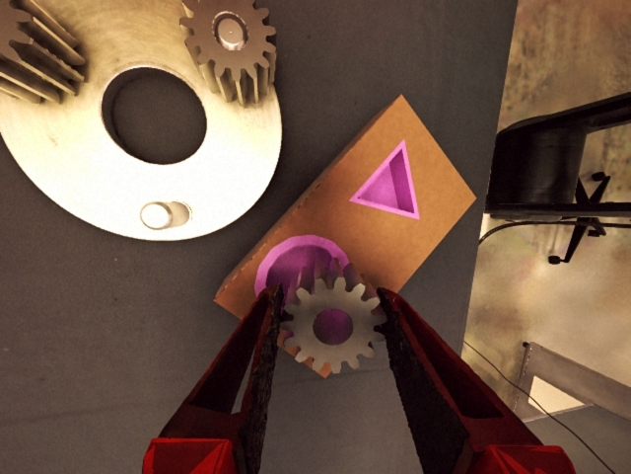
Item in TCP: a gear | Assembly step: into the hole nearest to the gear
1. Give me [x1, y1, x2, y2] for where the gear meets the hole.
[220, 210, 400, 390]
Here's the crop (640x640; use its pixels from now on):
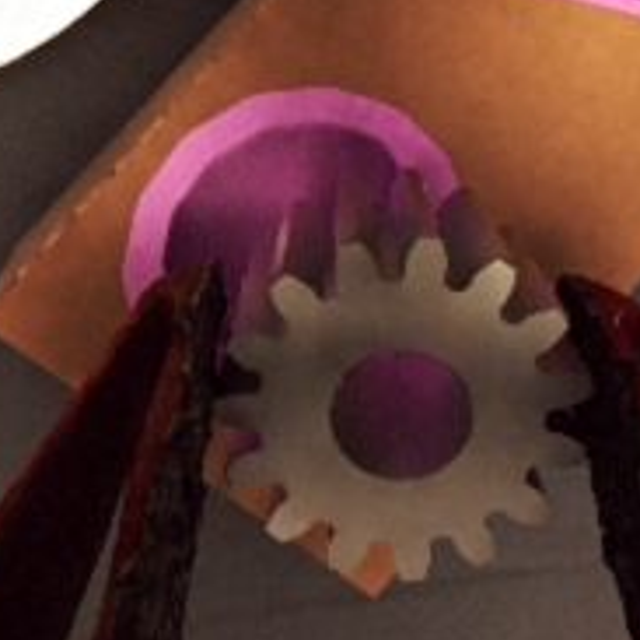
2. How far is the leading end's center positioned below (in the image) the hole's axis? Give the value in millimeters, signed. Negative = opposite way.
+1.6
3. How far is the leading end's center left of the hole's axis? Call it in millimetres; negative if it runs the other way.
-8.5
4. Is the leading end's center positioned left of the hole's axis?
No
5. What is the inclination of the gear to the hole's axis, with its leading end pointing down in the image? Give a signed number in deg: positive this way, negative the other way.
-3.0
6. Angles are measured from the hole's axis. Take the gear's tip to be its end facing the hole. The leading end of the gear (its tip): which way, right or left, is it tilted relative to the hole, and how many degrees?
Right, 14.2°
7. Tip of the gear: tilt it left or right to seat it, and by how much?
Left by 14.2°
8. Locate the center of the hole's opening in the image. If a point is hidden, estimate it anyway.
(307, 263)
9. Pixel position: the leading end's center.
(388, 309)
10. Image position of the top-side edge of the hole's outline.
(306, 121)
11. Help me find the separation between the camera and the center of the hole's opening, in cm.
12.4 cm
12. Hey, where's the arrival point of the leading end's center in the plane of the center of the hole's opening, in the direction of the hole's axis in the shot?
(358, 268)
